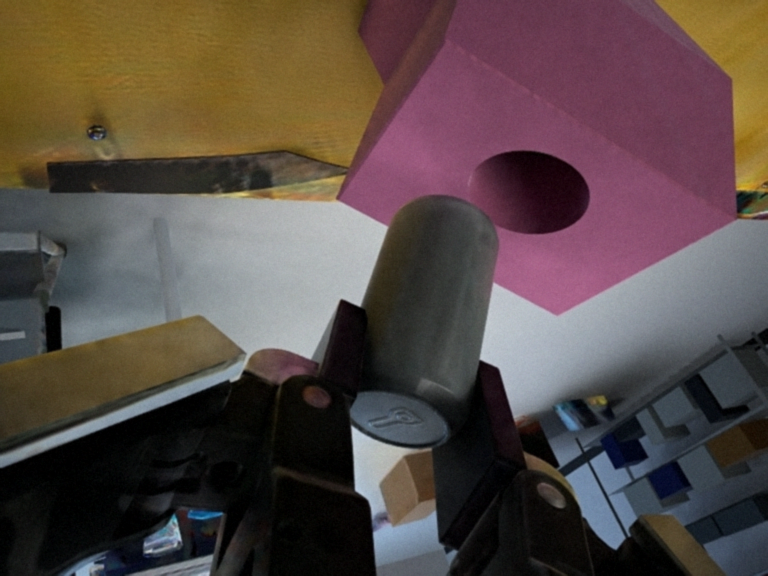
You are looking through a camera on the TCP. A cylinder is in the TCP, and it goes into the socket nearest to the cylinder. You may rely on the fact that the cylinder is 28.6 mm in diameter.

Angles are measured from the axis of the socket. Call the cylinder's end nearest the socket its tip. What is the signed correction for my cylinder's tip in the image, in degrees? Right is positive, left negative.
2°
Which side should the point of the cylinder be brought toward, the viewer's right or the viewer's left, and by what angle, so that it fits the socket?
The viewer's right, 2°
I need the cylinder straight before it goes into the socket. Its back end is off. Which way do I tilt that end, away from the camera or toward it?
Away from the camera.
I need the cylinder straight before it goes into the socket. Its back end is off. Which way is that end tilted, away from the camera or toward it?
Toward the camera.
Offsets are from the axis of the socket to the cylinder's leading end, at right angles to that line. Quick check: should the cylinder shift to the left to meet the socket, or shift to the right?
It should shift to the right.
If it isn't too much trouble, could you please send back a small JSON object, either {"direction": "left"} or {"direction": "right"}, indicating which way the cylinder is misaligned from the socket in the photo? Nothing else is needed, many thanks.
{"direction": "left"}
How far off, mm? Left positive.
18.5 mm
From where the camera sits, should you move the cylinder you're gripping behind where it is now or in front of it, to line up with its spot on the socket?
Behind
